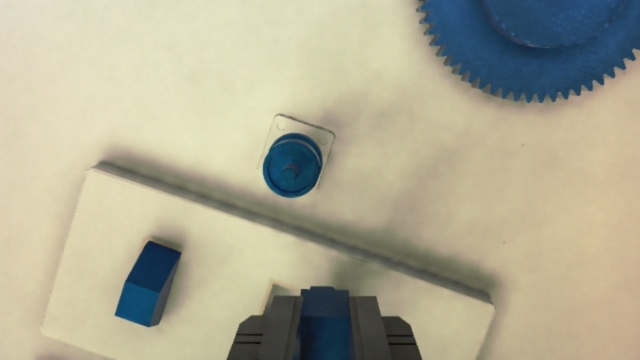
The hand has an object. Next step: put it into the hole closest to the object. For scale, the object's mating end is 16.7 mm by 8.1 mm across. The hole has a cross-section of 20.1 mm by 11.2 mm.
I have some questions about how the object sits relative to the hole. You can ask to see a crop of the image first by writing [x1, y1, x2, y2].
[180, 100, 440, 360]
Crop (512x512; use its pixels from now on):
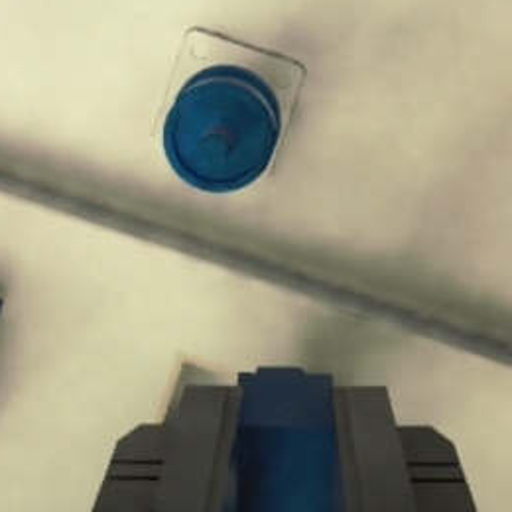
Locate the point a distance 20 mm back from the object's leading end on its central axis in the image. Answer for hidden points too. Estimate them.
(286, 491)
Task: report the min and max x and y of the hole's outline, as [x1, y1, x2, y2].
[141, 362, 254, 507]
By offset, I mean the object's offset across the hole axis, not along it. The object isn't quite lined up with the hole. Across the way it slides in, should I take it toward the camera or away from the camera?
away
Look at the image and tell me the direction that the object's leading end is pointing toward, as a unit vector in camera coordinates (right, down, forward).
[0.01, -0.19, 0.98]
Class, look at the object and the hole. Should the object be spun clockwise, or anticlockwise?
clockwise
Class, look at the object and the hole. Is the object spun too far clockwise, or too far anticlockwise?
anticlockwise
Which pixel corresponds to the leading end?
(286, 426)
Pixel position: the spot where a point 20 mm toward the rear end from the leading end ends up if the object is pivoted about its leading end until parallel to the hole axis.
(284, 491)
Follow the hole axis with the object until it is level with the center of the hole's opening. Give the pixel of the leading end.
(286, 407)
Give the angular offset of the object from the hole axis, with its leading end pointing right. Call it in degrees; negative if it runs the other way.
-1
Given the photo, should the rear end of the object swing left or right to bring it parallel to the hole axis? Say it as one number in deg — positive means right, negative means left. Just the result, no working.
-1
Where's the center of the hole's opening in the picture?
(199, 439)
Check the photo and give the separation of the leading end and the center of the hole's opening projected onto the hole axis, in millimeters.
7 mm
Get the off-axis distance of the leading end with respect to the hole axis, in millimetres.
13 mm
